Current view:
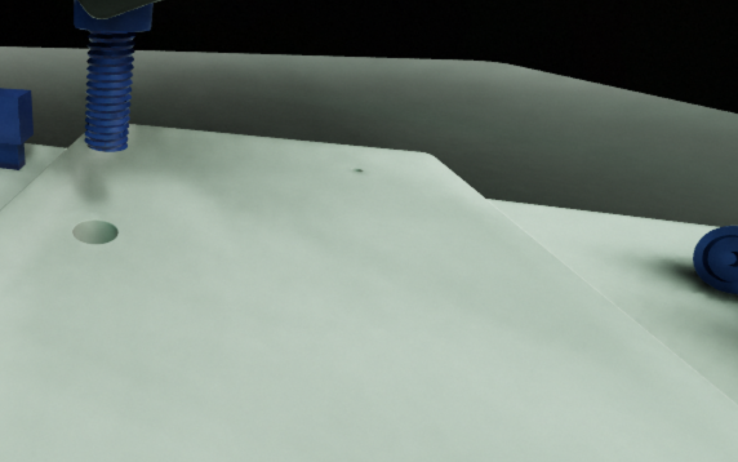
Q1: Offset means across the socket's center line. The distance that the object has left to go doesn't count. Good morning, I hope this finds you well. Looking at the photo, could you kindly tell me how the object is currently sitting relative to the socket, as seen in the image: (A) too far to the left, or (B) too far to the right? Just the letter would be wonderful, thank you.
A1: B
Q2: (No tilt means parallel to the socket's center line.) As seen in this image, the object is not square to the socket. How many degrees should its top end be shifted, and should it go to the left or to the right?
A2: 1.6 degrees, to the left
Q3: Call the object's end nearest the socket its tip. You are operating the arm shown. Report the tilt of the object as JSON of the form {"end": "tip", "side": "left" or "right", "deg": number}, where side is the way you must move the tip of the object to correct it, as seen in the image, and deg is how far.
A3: {"end": "tip", "side": "right", "deg": 1.6}
